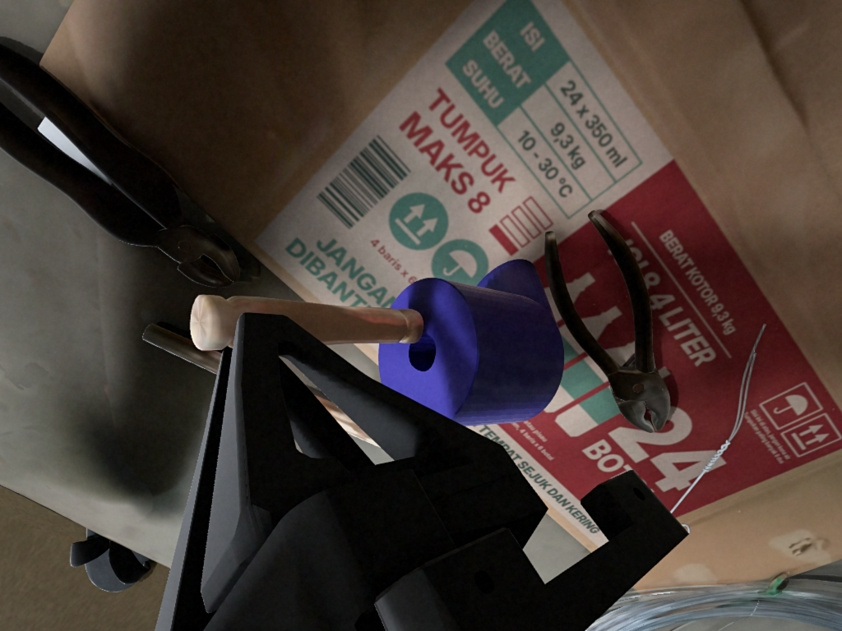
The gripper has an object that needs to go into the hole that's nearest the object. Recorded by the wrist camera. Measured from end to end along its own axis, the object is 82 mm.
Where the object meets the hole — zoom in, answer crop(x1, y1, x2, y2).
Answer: crop(260, 270, 480, 490)
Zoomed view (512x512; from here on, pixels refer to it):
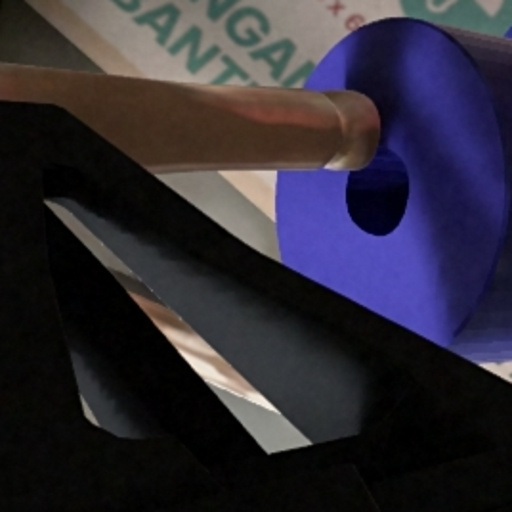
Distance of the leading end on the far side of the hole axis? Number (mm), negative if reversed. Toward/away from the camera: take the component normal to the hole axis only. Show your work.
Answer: Leading end at (352, 130), hole at (376, 190)
Gap along the axis ≈ 2.2 mm
Pushed straight in, it lands at (361, 131)
Its miss has a component of 19.8 px farther from the camera
Scale that way ≈ 3.75 px/mm
Offset = 19.8 / 3.75 = 5.3 mm
Answer: 5.3
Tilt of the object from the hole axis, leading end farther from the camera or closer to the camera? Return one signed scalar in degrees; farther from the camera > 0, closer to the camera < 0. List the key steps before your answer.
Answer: Leading end at (352, 130)
50 mm back along its center line: (95, 125)
If it were straight, that would be at (86, 99)
The difference has a component of 10.6 px closer to the camera
At about 3.18 px/mm, that's 10.6 / 3.18 = 3.3 mm
Its back end leans asin(3.3 / 50) = 4° that way, so its leading end points farther from the camera
Answer: 4
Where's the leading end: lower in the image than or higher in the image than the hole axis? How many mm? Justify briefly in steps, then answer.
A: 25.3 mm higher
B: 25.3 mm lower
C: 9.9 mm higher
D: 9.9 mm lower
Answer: Leading end at (352, 130), hole at (376, 190)
Gap along the axis ≈ 2.2 mm
Pushed straight in, it lands at (361, 131)
Its miss has a component of 57.6 px up in the image
Scale that way ≈ 5.8 px/mm
Offset = 57.6 / 5.8 = 9.9 mm
Answer: C
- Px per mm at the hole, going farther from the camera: 3.8
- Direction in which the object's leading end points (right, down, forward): [0.71, 0.03, 0.70]
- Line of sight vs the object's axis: 47°
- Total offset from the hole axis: 11.3 mm
